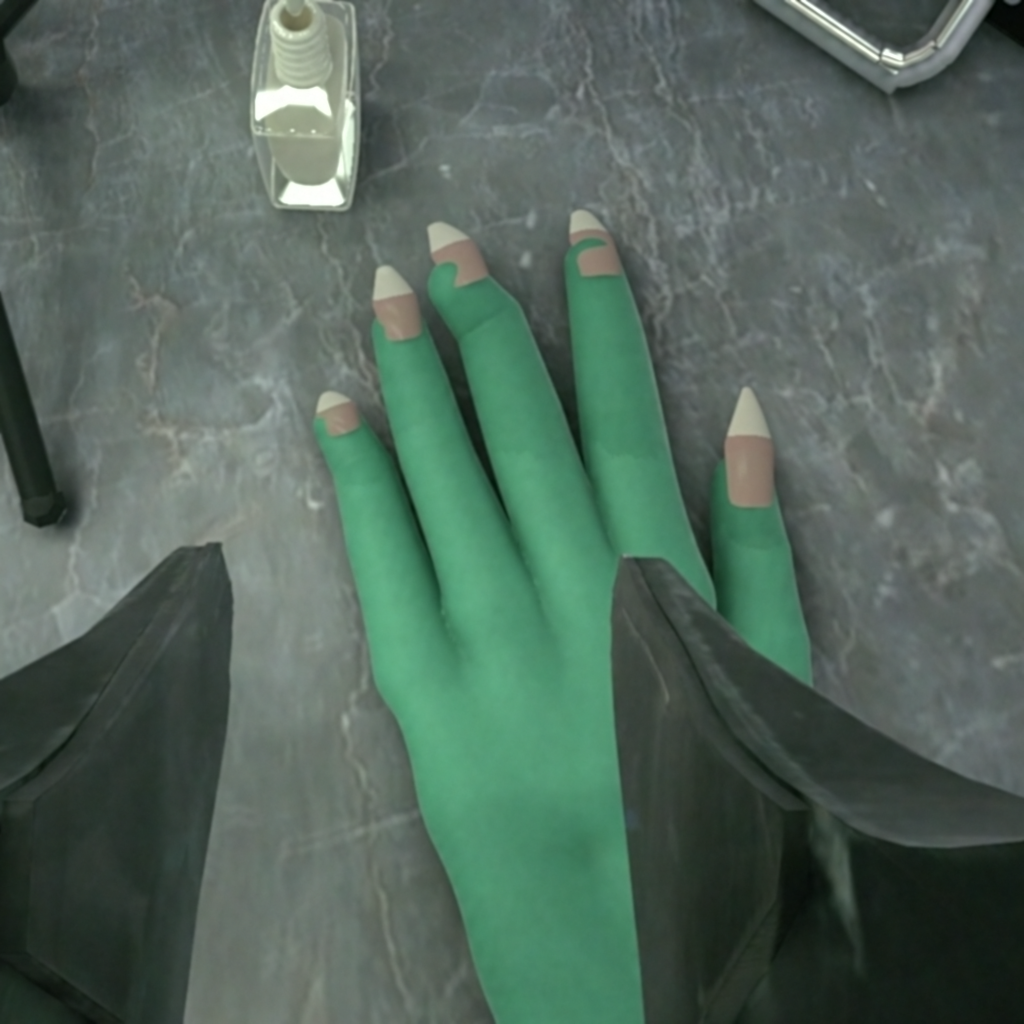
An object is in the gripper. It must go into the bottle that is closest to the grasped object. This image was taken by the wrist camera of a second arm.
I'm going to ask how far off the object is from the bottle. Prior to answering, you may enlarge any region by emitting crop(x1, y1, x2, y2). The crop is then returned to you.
crop(250, 0, 350, 100)
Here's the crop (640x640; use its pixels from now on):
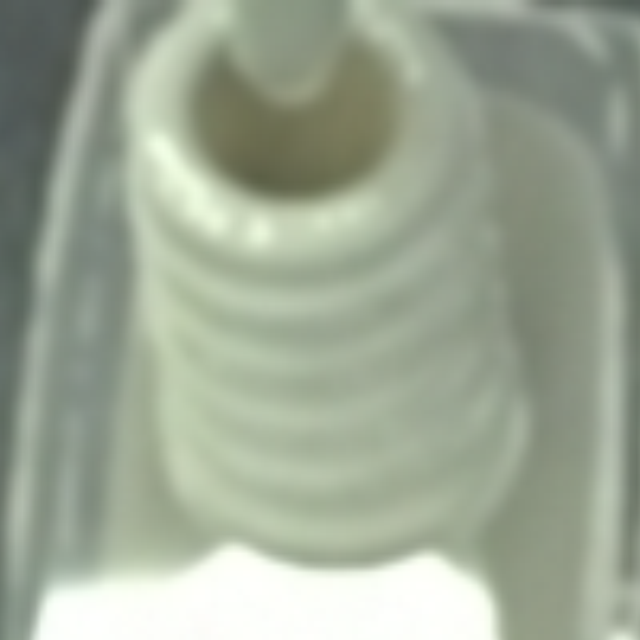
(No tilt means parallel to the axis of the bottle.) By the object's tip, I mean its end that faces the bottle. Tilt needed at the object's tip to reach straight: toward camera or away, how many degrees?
Toward, 8°
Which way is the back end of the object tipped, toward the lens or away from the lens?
Toward the lens
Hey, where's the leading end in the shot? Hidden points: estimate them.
(296, 71)
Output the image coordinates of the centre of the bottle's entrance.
(295, 108)
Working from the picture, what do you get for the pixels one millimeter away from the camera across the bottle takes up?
26.8
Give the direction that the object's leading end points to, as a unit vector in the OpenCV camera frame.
[-0.14, 0.17, 0.98]
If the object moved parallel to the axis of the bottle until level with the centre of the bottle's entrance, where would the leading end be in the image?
(301, 98)
